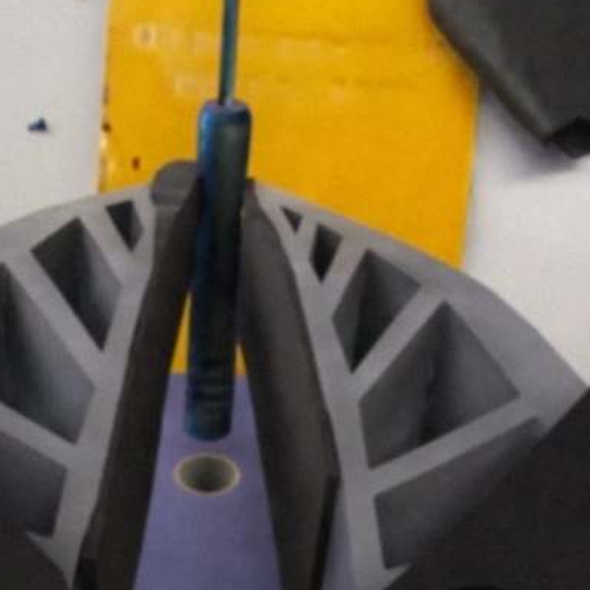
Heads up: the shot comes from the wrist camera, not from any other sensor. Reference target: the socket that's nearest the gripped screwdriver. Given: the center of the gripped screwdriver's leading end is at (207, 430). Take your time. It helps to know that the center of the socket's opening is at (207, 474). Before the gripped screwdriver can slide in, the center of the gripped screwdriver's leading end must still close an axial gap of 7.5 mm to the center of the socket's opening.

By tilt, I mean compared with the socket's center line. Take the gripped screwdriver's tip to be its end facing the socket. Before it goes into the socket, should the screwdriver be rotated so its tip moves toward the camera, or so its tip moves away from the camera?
It should be rotated so its tip moves away from the camera.

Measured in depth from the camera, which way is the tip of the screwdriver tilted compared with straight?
Toward the camera

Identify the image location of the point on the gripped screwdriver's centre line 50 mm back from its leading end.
(228, 62)

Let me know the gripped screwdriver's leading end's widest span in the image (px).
49 px

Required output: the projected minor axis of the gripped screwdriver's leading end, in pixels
27 px

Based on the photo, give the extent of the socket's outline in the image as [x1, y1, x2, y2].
[178, 456, 235, 492]

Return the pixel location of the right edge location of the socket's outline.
(235, 475)

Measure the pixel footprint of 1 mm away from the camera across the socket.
4.8

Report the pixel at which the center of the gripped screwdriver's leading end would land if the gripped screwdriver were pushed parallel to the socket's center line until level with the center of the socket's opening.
(204, 472)
